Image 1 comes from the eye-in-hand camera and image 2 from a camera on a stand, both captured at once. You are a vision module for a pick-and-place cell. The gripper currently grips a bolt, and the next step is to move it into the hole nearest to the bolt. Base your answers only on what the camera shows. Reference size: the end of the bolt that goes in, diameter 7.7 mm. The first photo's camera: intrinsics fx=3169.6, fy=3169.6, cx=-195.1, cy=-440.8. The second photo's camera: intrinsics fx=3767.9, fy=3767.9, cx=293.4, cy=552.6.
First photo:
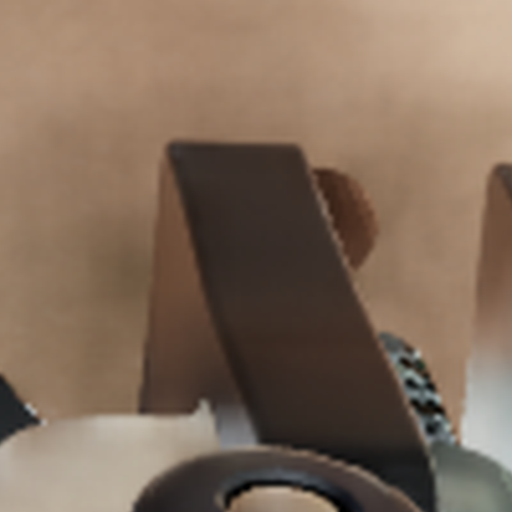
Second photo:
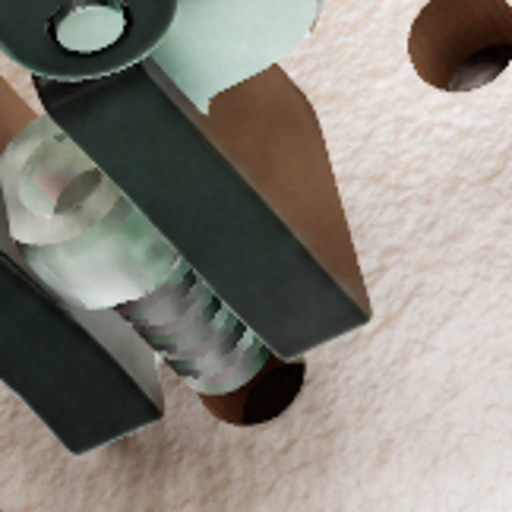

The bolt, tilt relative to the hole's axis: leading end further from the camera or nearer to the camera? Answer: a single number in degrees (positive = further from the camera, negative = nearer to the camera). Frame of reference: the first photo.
14
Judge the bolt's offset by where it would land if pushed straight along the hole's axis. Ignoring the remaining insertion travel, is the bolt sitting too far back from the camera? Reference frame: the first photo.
Yes.
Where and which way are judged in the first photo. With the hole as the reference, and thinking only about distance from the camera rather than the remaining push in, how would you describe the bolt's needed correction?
Closer to the camera
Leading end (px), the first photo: (359, 396)
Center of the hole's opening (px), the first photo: (301, 231)
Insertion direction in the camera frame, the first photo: [-0.07, -0.42, 0.91]
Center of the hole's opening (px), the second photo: (250, 370)
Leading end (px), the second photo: (225, 346)
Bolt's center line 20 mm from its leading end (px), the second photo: (95, 209)
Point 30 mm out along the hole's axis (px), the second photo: (114, 235)
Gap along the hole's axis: 11.1 mm
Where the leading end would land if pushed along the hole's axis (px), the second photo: (271, 393)
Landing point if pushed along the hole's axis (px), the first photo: (313, 265)
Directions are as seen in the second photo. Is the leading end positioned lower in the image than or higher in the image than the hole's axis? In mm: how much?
Lower, 1.9 mm
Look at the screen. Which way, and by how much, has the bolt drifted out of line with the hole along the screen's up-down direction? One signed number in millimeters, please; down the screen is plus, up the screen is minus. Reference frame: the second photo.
+1.9 mm
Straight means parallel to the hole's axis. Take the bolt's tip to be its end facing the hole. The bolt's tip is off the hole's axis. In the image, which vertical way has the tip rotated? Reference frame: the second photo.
Down
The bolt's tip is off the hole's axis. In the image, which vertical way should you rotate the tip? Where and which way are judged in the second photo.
Up
